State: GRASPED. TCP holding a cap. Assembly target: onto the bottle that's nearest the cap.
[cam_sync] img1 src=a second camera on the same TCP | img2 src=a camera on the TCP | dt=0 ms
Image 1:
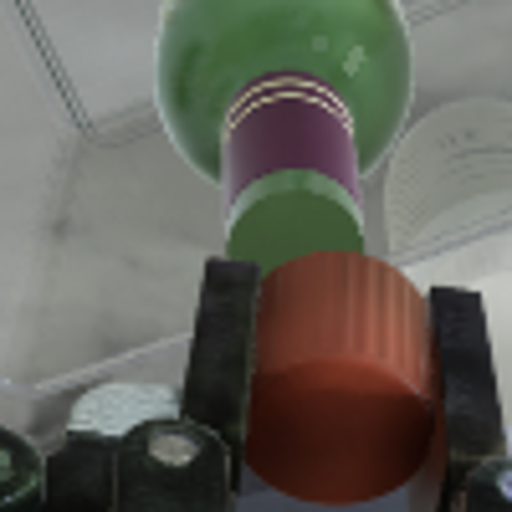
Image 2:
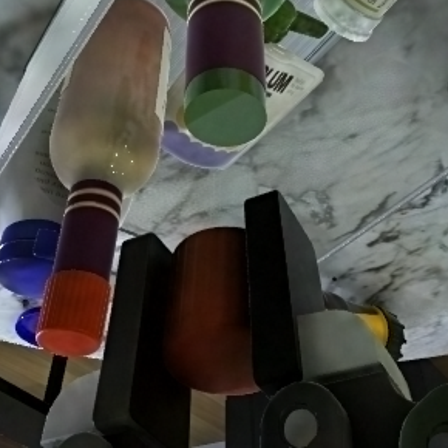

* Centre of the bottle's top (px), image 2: (225, 119)
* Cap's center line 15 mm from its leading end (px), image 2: (227, 329)
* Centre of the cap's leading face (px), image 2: (227, 264)

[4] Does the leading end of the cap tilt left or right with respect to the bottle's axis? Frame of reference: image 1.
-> Right

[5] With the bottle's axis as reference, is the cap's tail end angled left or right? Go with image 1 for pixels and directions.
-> Left
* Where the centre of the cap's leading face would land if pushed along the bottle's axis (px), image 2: (227, 141)
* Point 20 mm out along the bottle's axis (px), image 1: (300, 318)
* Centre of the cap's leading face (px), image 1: (336, 327)
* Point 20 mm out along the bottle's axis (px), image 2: (225, 184)
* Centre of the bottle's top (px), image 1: (295, 252)

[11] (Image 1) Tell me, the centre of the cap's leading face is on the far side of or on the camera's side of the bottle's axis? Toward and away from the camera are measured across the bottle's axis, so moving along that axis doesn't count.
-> Camera's side
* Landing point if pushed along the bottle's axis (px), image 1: (323, 211)

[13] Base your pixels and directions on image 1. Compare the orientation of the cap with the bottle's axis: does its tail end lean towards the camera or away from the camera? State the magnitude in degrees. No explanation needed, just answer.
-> 7° away

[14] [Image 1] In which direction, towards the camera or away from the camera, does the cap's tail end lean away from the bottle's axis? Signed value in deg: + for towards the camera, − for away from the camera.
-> -7
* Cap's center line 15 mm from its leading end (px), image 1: (335, 400)

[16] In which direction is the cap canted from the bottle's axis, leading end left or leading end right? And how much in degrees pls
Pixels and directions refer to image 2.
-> 1° right
